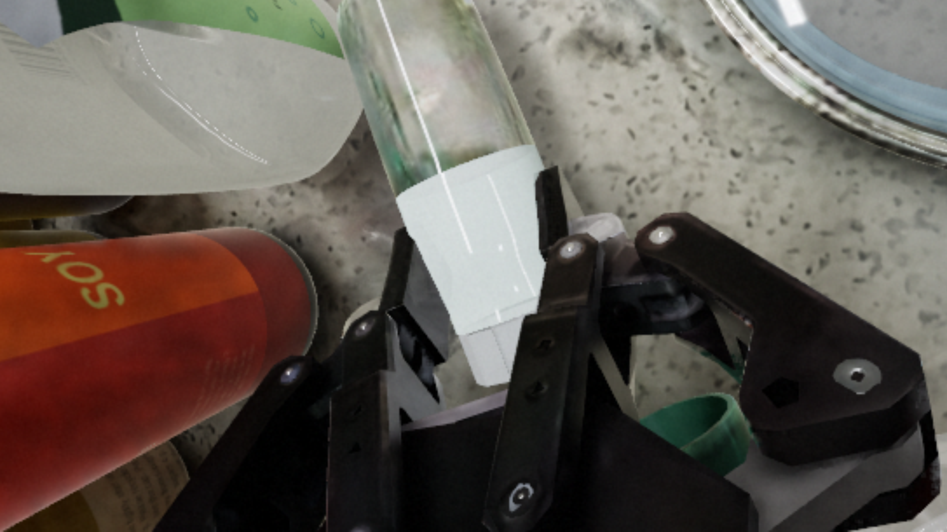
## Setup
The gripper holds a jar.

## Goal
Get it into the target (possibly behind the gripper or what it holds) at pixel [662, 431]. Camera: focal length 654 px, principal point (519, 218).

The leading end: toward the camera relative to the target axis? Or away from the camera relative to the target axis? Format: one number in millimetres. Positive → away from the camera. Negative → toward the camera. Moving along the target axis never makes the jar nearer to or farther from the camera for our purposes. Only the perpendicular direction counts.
+4
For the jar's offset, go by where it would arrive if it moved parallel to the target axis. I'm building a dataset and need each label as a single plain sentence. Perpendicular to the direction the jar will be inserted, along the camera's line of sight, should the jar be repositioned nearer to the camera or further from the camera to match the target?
It should be repositioned nearer to the camera.
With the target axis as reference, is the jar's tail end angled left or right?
right
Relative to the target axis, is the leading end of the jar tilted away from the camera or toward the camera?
away
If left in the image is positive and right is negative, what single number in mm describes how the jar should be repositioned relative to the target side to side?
-21 mm
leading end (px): (538, 358)
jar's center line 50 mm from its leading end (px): (472, 191)
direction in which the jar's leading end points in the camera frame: [0.37, 0.93, -0.03]
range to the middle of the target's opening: 18.9 cm
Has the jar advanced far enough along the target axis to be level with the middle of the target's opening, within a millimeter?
no
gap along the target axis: 32 mm
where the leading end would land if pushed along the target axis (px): (591, 463)
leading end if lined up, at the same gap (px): (607, 324)
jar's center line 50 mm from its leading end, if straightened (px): (457, 199)
